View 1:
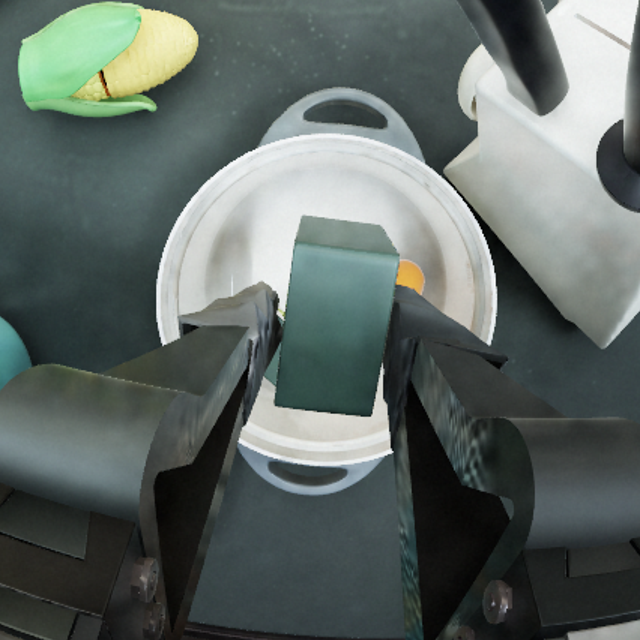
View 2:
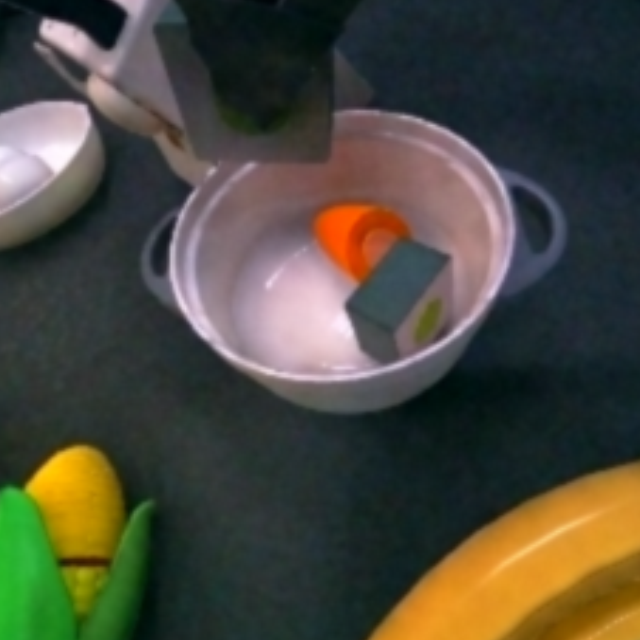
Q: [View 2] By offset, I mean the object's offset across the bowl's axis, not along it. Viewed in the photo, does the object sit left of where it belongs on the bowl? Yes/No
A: Yes
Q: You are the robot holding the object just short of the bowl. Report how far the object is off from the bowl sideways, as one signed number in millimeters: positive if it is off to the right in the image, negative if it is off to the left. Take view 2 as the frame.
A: -12.3 mm
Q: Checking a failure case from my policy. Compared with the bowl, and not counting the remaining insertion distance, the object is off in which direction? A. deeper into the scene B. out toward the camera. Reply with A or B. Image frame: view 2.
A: A
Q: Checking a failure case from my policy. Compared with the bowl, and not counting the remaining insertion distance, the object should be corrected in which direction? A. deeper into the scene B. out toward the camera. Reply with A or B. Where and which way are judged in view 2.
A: B
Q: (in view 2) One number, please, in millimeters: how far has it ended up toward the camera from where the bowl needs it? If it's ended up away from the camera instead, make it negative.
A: -3.2 mm
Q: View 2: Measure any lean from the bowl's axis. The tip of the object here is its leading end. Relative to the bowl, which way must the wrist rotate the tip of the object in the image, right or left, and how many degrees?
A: Right, 8 degrees
